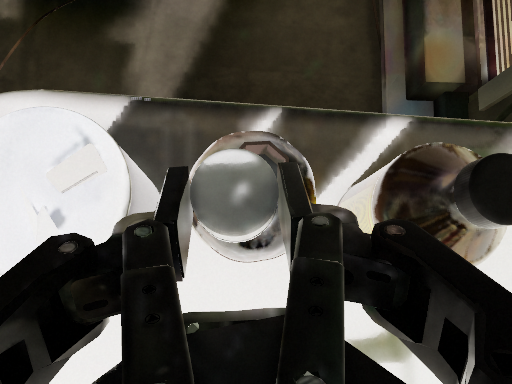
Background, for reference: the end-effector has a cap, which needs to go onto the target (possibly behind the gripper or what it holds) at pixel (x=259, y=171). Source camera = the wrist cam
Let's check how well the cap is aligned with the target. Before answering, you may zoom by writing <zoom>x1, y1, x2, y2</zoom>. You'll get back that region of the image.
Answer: <zoom>110, 80, 330, 300</zoom>
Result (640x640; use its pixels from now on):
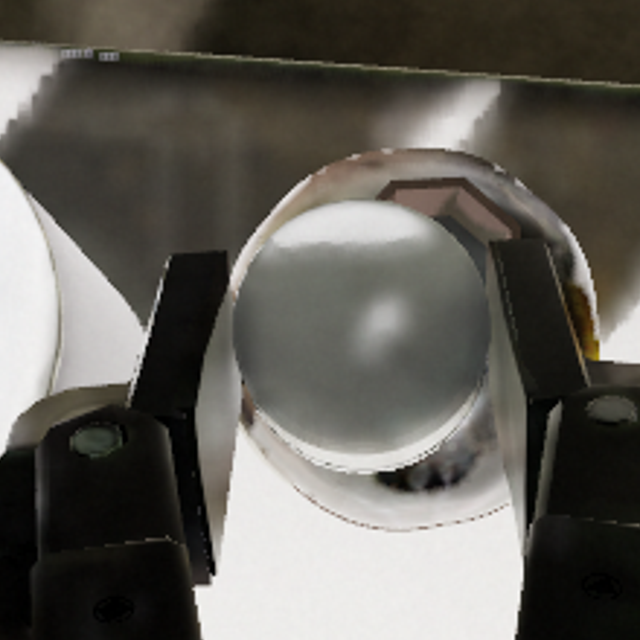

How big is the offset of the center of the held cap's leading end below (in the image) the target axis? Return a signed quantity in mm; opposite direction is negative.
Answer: 12

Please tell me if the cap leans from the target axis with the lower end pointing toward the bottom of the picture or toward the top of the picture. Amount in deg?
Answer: 1 degree down

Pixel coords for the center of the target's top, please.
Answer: (433, 265)

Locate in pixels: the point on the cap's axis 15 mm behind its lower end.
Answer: (364, 331)

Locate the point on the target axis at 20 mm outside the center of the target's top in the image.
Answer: (443, 233)

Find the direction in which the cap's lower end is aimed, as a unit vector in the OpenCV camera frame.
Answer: [-0.04, 0.16, 0.99]

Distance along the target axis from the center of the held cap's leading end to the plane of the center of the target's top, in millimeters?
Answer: Can't tell exactly when looking along the axis: about 0 to 18 mm. A look from the side would help.

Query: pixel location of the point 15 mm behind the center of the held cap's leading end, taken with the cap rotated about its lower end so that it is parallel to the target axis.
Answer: (366, 333)

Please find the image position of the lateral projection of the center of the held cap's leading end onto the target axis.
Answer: (436, 255)
